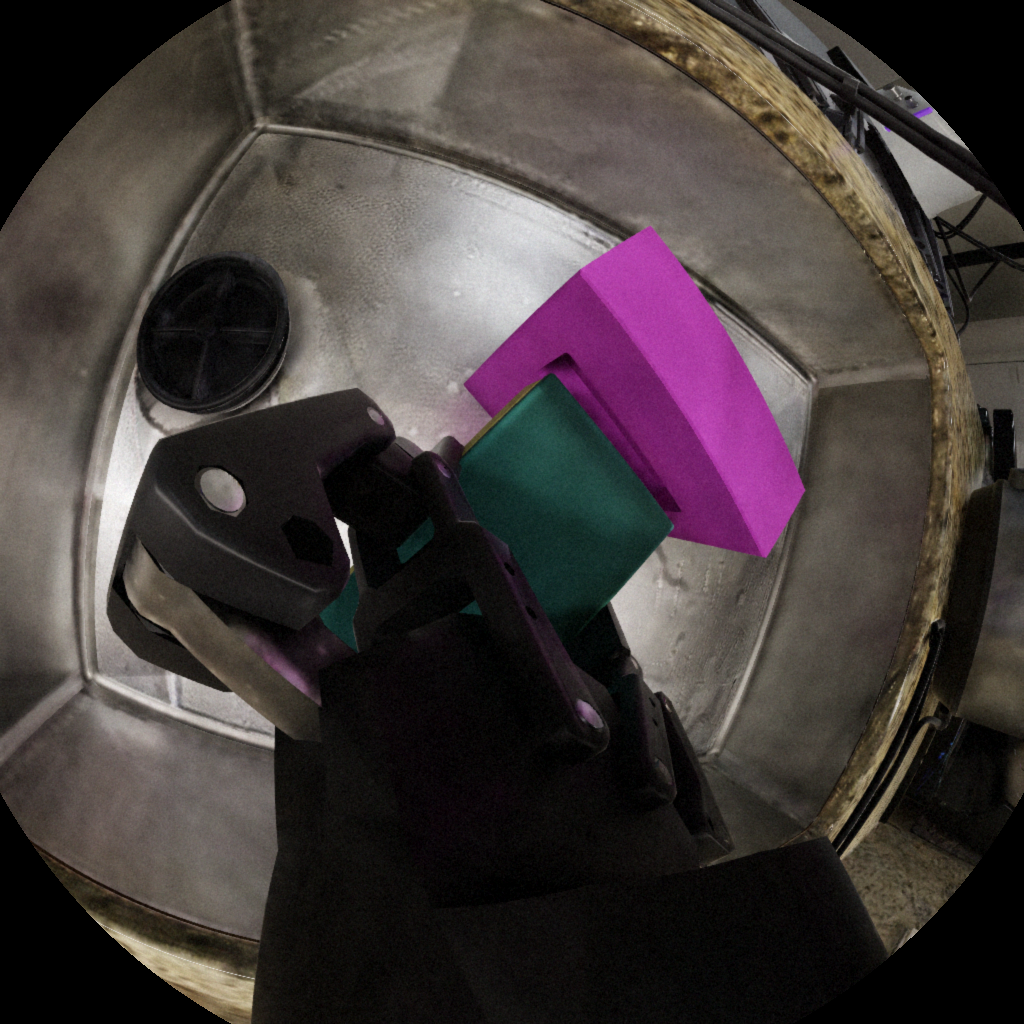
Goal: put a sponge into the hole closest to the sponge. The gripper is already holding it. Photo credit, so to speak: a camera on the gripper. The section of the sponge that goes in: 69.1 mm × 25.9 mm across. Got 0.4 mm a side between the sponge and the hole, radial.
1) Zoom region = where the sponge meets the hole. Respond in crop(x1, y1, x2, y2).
crop(420, 310, 730, 620)
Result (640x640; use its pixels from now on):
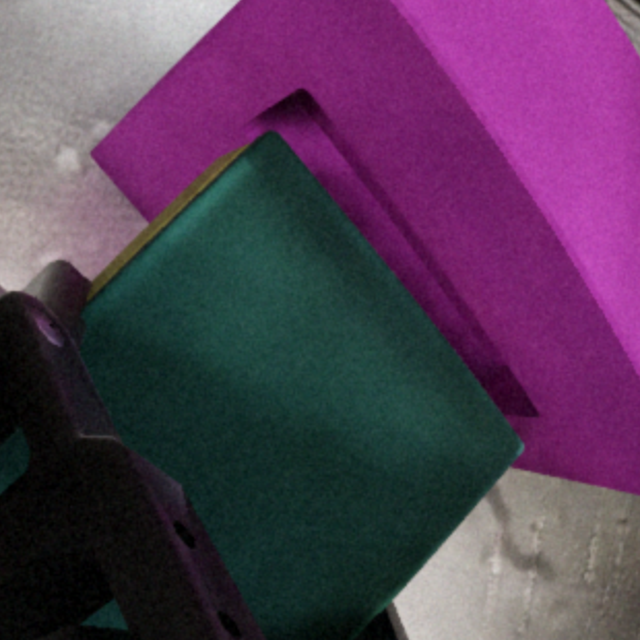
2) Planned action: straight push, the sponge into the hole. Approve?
Not yet. Tilt the sponge's tail end 6° toward the camera, pivoting on its leading end. Shift the sponge 1.3 mm left and 2.1 mm away from the camera. Then slide it straight in.
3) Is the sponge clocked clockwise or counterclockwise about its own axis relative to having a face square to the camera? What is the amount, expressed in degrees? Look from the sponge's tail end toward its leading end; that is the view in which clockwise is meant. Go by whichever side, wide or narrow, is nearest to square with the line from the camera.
clockwise, 21°
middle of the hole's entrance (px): (394, 269)
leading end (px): (380, 294)
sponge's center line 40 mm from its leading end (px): (216, 469)
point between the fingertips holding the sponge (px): (186, 448)
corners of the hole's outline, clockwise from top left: (237, 126), (303, 85), (545, 420), (456, 408)
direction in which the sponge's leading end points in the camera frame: [0.69, -0.72, 0.07]
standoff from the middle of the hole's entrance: 6.3 mm
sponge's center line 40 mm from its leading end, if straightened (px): (215, 465)
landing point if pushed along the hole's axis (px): (403, 270)
